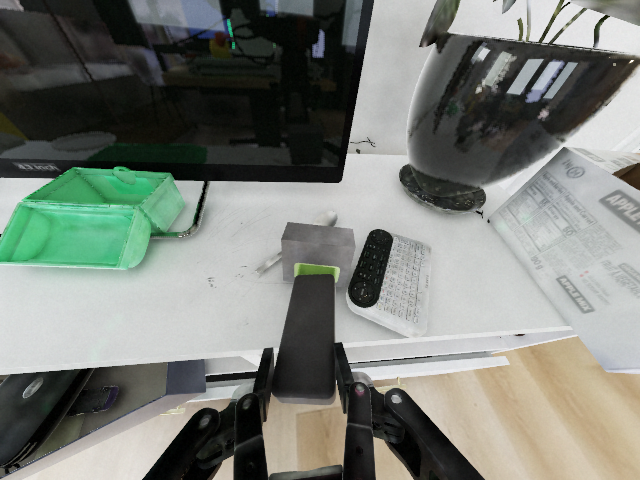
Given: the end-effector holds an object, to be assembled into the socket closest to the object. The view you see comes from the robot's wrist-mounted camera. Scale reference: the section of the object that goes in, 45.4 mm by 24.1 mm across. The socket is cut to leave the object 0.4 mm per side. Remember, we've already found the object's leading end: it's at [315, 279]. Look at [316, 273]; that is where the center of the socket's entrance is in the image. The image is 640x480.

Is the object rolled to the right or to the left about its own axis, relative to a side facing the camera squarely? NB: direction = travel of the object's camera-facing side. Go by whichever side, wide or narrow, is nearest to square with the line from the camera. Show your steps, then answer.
Across its leading end, its midline runs from [298, 280] to [333, 279]
Square to the camera, that would run from [298, 277] to [333, 281]
So it's rolled about 11° to the left
=> left
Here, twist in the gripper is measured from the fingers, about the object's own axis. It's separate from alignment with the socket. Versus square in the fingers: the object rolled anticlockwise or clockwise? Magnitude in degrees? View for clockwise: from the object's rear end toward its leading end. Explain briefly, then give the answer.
Across its leading end, its midline runs from [298, 280] to [333, 279]
Square in the fingers, that would run from [298, 278] to [333, 281]
So it's rolled about 9° anticlockwise
=> 9 degrees anticlockwise
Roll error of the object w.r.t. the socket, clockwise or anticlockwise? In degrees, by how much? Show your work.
Across its leading end, its midline runs from [298, 280] to [333, 279]
Matched to the socket, that would run from [298, 277] to [333, 281]
So it's rolled about 11° anticlockwise
=> 11 degrees anticlockwise
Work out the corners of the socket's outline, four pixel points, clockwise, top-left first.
[297, 263], [337, 267], [334, 282], [297, 278]
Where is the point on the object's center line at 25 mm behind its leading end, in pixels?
[313, 298]
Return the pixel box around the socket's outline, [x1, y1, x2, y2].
[297, 263, 337, 282]
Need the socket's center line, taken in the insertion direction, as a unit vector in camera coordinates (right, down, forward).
[0.06, -0.61, 0.79]
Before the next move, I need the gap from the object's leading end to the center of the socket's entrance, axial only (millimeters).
5.9
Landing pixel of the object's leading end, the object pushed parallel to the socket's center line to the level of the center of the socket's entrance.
[316, 275]
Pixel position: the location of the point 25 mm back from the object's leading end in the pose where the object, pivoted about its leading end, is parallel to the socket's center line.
[313, 298]
